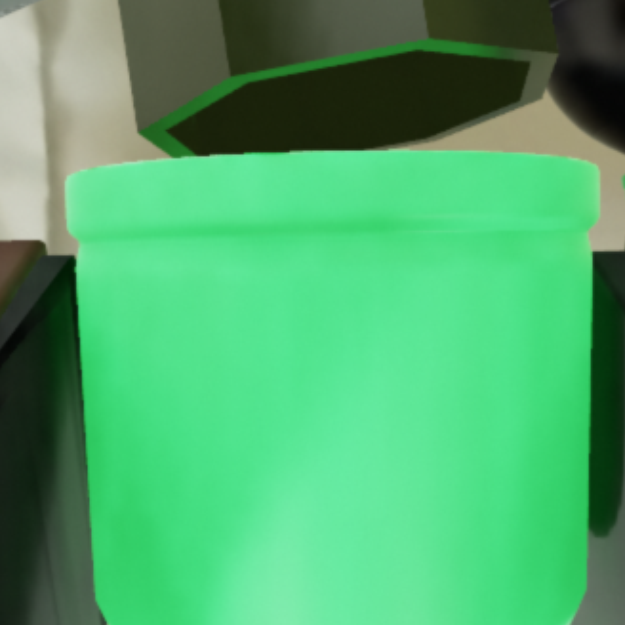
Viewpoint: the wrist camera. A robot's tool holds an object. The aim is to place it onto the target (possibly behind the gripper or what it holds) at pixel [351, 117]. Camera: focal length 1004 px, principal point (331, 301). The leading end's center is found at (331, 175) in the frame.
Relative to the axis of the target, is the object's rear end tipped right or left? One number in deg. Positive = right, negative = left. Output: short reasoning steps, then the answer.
Leading end at (331, 175)
20 mm back along its center line: (339, 512)
If it were straight, that would be at (387, 516)
The difference has a component of 49.0 px left
At about 17.1 px/mm, that's 49.0 / 17.1 = 2.9 mm
Its rear end leans asin(2.9 / 20) = 8° that way, so its leading end points right
Final answer: -8
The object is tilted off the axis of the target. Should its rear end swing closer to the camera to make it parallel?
Yes
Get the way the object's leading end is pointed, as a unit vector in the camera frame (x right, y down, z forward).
[-0.02, -1.00, -0.05]
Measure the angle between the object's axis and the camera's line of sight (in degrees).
86 deg
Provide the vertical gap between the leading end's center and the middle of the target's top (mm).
3.2 mm
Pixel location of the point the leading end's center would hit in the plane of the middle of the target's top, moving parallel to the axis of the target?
(323, 121)
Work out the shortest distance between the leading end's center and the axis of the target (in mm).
1.7 mm
